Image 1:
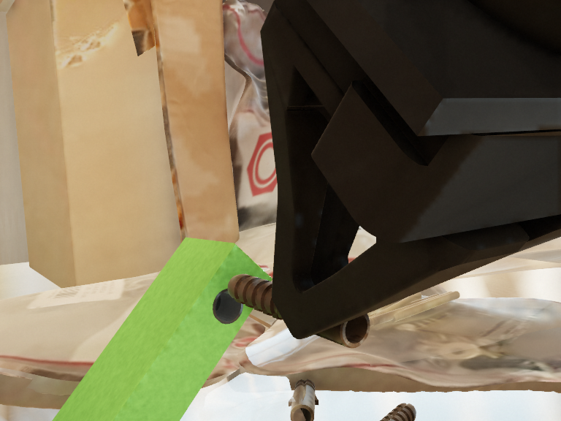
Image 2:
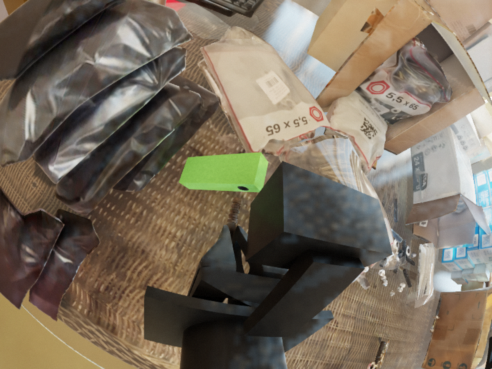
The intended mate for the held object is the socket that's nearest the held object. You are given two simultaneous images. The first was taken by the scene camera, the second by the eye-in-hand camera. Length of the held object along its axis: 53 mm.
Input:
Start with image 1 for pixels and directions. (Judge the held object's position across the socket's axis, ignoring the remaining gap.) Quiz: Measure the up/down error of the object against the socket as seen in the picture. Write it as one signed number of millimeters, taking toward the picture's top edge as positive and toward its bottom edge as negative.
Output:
+7 mm
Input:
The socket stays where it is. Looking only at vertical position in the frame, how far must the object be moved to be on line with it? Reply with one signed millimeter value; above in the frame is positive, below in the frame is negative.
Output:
-7 mm
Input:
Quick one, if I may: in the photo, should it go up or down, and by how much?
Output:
Down, 7 mm
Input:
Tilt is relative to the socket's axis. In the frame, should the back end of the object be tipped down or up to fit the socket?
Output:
up
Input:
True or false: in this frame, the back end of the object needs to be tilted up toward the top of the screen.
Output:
True
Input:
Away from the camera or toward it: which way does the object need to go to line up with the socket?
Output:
away
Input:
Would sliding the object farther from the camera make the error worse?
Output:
No
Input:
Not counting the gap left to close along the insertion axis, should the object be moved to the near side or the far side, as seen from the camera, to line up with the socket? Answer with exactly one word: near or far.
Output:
far
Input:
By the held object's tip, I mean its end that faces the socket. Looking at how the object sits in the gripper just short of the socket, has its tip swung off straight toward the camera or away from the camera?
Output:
Its tip has swung 3° toward the camera.
